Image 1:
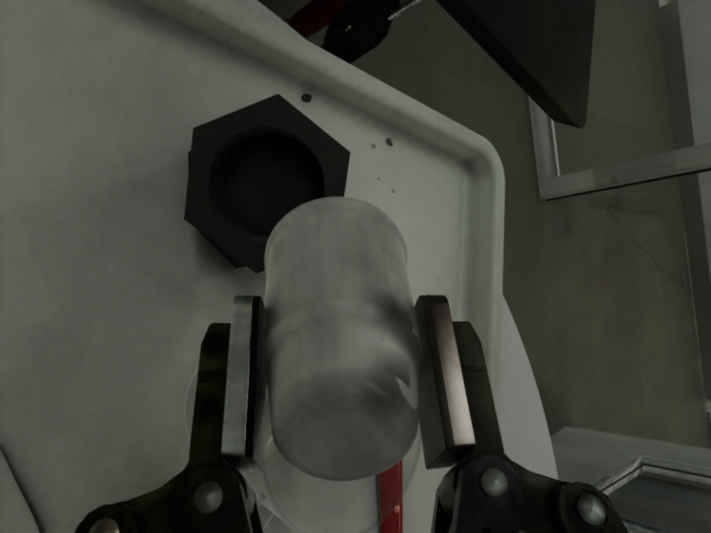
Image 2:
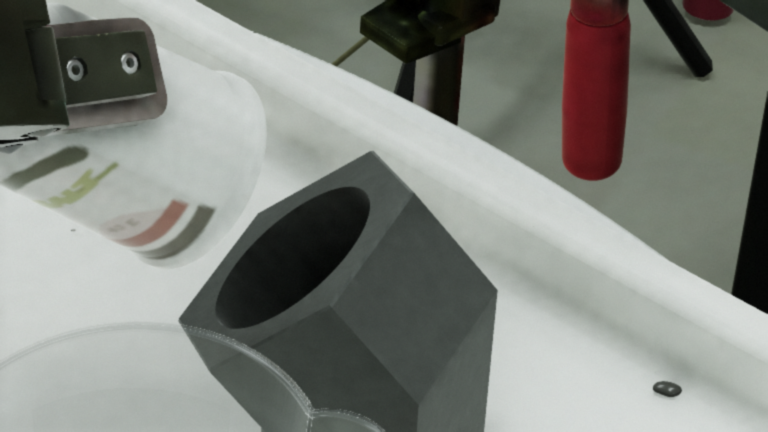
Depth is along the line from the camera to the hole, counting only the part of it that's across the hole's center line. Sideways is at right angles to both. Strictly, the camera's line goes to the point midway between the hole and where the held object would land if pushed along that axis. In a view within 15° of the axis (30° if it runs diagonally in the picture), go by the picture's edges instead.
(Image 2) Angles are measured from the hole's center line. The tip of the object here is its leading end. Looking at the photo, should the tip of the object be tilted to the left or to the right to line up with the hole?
To the left.
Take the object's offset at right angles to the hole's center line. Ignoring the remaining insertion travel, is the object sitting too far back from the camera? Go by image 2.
No.
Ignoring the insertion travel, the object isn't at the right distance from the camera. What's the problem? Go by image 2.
It's too close to the camera.
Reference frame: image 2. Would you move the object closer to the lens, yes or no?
No
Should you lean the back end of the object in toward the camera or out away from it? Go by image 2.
away
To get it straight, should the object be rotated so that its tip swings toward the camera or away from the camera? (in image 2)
Toward the camera
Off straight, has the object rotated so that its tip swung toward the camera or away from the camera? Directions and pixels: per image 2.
Away from the camera
